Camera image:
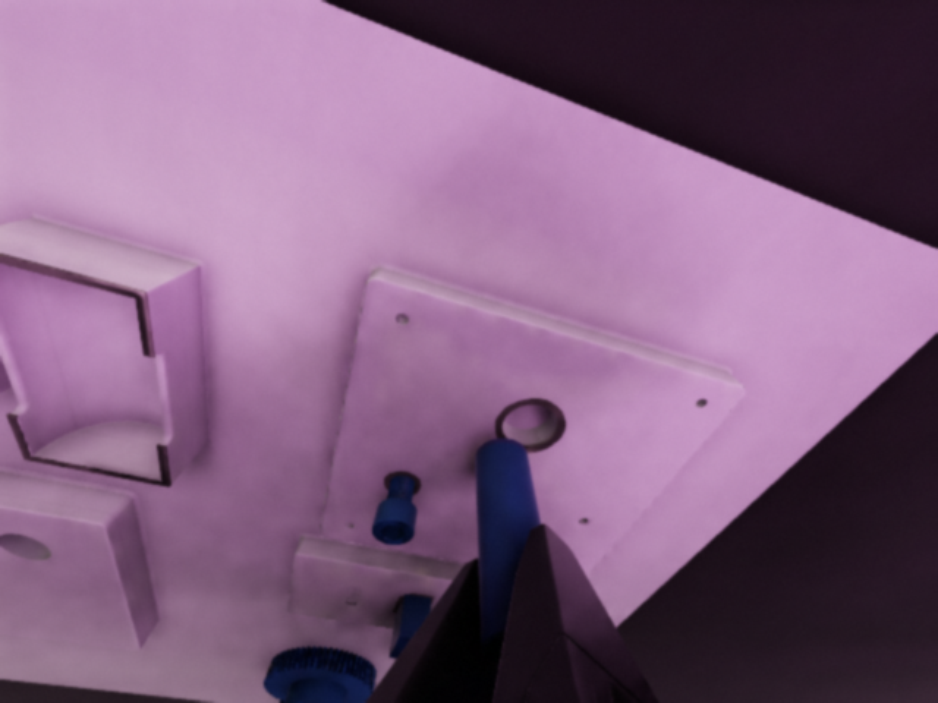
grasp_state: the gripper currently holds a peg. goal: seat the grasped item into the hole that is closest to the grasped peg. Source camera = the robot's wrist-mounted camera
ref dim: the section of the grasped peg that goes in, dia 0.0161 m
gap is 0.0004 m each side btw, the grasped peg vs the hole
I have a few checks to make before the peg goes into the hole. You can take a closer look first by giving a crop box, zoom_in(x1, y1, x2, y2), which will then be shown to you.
zoom_in(370, 350, 610, 590)
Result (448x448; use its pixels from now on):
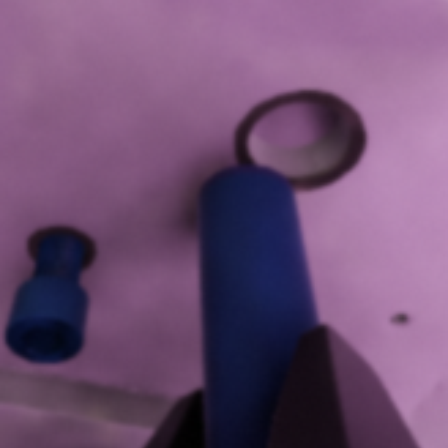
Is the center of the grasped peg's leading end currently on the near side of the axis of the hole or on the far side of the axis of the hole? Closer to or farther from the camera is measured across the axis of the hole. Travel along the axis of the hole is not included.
far side
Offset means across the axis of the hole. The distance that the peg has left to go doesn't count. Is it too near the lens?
No
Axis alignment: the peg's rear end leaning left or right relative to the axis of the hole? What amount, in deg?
1° right
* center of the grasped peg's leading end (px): (245, 198)
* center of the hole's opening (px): (299, 143)
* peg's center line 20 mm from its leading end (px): (257, 306)
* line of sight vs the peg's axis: 47°
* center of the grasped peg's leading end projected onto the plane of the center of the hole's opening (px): (243, 174)
